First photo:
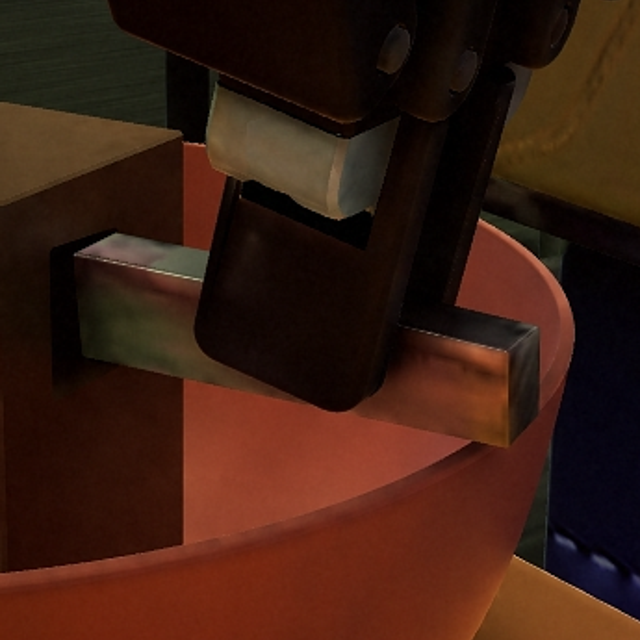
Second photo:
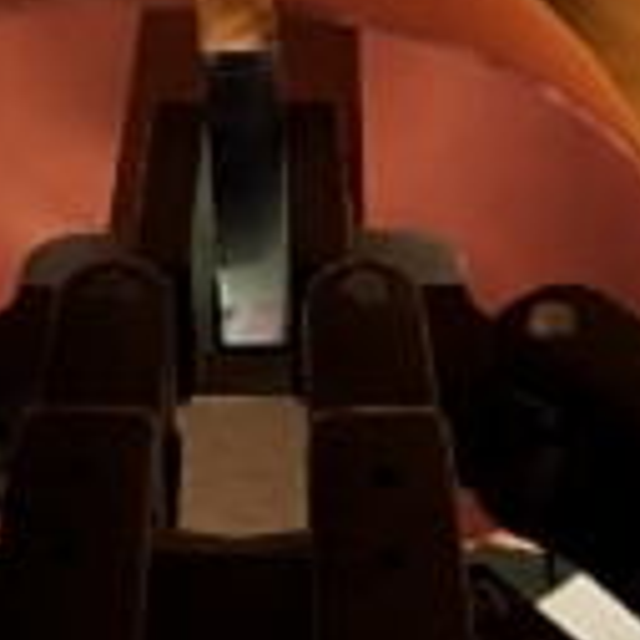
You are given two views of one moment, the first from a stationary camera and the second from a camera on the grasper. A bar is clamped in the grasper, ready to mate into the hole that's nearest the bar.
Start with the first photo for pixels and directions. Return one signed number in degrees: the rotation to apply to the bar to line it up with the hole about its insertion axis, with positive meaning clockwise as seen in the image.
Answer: 7
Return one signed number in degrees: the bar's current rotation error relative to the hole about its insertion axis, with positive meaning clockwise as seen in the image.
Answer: -7
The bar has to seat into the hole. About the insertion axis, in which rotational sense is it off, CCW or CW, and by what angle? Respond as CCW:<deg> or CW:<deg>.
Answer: CCW:7
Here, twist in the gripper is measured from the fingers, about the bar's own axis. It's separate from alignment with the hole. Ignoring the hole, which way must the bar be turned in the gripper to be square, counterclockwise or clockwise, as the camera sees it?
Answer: It must be turned clockwise in the gripper.
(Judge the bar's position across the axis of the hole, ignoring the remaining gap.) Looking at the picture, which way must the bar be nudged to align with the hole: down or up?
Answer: Down
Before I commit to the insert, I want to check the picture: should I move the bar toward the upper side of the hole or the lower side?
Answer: Move it toward the lower side in the picture.
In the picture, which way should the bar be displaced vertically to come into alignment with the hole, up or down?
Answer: Down
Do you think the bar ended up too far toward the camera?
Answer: Yes
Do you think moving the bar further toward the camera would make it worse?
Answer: Yes
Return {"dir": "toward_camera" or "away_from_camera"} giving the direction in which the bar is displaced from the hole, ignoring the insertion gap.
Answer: {"dir": "toward_camera"}
